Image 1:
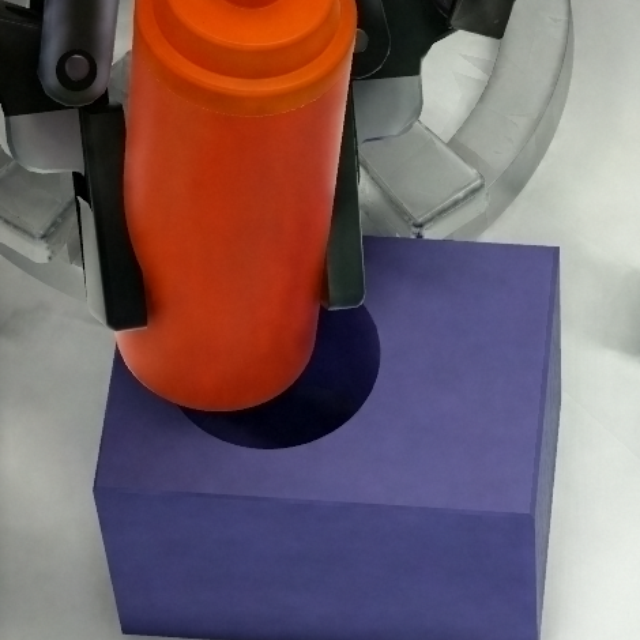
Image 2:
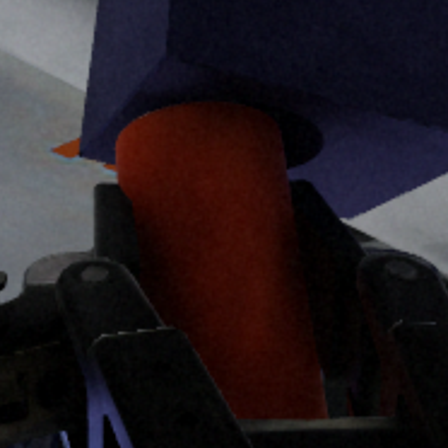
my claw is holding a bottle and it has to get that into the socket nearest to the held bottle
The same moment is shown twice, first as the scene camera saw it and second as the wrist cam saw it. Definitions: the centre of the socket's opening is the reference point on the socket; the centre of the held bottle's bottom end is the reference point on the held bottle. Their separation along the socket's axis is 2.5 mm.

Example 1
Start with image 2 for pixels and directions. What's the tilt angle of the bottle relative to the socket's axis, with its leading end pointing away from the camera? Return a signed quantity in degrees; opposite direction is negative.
1
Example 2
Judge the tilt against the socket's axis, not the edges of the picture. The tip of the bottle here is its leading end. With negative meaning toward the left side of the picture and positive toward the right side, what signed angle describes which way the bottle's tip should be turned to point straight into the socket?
+8°
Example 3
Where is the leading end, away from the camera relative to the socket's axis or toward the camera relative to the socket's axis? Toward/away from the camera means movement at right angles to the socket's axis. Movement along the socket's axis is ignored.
toward
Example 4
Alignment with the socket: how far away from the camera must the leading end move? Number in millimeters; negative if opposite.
6
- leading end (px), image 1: (214, 332)
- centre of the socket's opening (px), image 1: (272, 355)
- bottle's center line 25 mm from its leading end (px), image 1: (223, 245)
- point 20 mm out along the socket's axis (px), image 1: (264, 292)
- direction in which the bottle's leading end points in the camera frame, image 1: [-0.12, 0.58, 0.81]
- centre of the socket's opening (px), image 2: (235, 141)
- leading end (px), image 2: (196, 137)
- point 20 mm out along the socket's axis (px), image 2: (232, 230)
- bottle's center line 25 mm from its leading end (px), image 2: (209, 253)
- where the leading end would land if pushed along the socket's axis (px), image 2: (197, 126)
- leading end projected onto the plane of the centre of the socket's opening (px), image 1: (216, 340)
